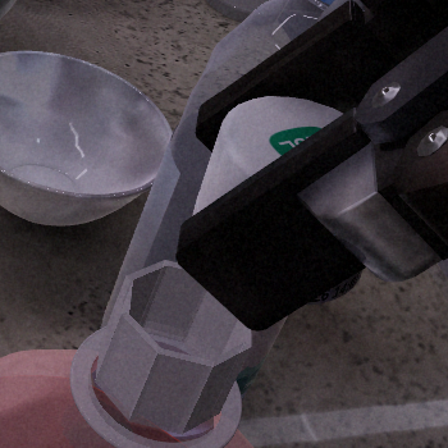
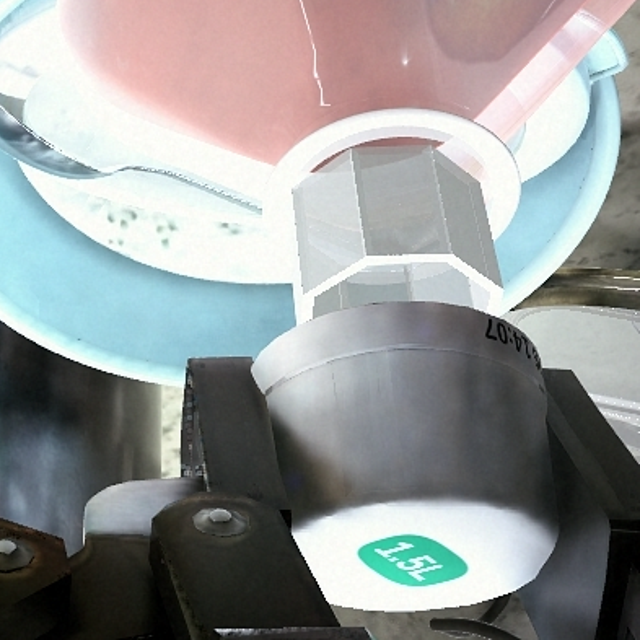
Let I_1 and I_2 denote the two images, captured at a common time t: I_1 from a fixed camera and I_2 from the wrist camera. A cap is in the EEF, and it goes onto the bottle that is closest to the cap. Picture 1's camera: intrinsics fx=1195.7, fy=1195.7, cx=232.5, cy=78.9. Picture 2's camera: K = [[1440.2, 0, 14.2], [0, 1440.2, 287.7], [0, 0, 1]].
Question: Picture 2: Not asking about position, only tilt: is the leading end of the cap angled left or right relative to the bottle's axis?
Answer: right

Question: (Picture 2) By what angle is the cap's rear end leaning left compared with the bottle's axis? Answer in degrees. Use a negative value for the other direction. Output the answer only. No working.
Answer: 2

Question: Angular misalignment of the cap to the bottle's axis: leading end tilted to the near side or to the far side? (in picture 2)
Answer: near side

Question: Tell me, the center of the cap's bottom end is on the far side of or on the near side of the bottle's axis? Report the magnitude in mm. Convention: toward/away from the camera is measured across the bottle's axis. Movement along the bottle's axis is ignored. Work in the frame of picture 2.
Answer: near side, 11.5 mm

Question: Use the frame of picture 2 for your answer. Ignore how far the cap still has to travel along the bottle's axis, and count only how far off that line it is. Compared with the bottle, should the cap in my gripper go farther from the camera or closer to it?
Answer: It should go farther from the camera.
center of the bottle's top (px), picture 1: [187, 310]
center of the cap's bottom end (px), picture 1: [277, 243]
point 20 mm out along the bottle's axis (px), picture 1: [223, 228]
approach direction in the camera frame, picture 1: [-0.32, 0.80, 0.51]
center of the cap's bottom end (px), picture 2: [391, 376]
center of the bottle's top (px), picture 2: [398, 318]
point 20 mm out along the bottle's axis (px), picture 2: [419, 454]
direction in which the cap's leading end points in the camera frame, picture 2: [0.05, -0.83, 0.55]
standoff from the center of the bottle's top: 16.8 mm
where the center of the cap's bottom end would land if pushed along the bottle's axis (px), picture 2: [374, 261]
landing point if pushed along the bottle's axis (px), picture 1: [245, 310]

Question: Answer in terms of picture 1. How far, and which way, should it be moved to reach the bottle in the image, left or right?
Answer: 9.4 mm left

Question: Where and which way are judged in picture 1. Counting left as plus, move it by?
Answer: 9.4 mm
